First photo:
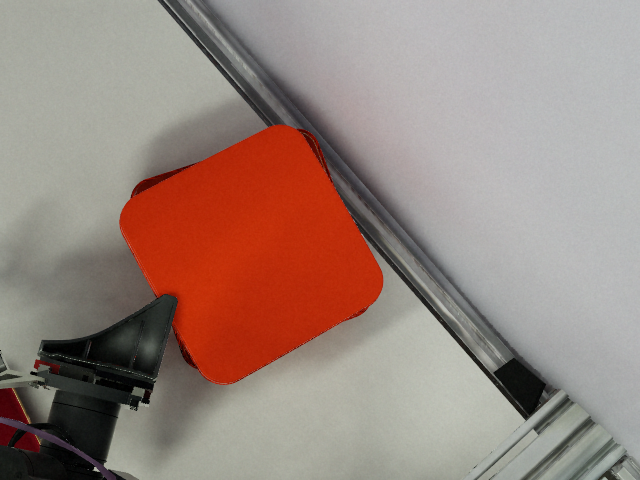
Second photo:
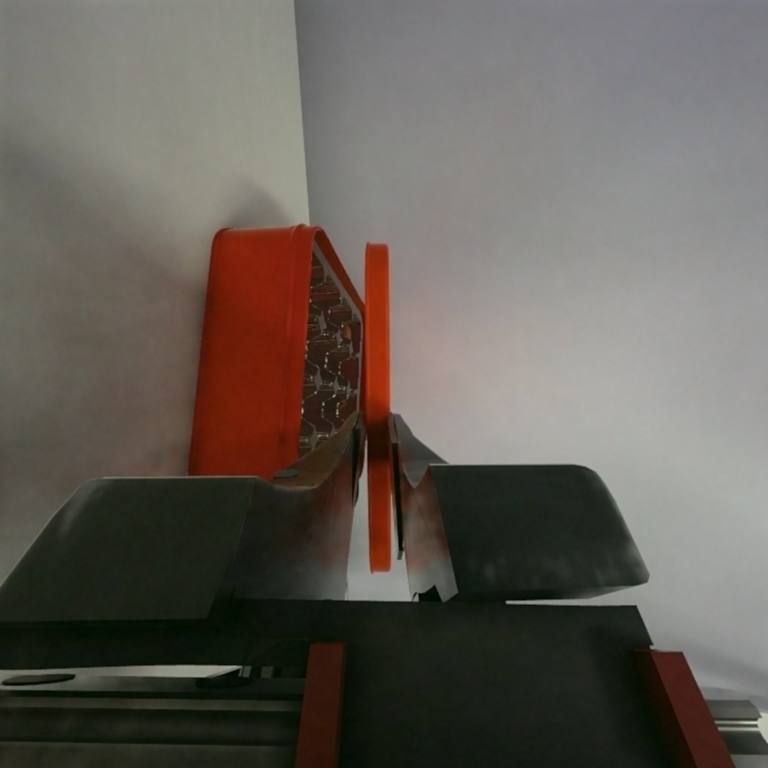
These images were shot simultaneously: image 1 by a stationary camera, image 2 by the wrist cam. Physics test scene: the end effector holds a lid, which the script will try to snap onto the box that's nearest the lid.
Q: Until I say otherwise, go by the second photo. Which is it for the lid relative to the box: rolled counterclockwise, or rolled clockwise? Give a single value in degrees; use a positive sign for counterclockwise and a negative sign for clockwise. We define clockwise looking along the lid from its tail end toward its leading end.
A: 10

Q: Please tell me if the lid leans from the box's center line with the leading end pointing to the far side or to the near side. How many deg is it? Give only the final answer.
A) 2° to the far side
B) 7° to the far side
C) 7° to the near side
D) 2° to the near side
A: C

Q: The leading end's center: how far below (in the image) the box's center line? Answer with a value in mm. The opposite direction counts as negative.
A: 7

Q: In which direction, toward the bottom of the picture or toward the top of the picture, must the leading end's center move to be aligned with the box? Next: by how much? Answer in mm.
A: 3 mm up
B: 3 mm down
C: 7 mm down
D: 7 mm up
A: D

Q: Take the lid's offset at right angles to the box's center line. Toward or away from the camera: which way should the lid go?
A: Away from the camera

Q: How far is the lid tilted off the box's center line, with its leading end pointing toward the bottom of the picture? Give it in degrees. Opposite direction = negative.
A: 2
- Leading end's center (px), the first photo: [252, 252]
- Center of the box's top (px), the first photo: [251, 246]
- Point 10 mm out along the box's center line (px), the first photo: [251, 245]
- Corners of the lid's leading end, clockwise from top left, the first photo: [107, 210], [290, 116], [393, 292], [212, 397]
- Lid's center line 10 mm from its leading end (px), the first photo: [253, 250]
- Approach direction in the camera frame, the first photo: [-0.06, 0.11, 0.99]
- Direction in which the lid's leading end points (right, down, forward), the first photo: [-0.16, 0.20, 0.97]
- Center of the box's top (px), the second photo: [347, 387]
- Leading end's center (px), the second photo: [374, 397]
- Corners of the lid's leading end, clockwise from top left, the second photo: [363, 220], [377, 304], [378, 465], [368, 601]
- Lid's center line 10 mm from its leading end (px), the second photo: [386, 396]
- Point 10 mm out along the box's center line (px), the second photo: [359, 387]
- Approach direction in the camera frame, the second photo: [-0.99, -0.03, 0.14]
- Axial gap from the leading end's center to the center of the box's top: 24 mm
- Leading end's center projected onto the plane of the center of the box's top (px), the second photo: [346, 395]
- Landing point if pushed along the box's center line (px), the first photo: [252, 254]
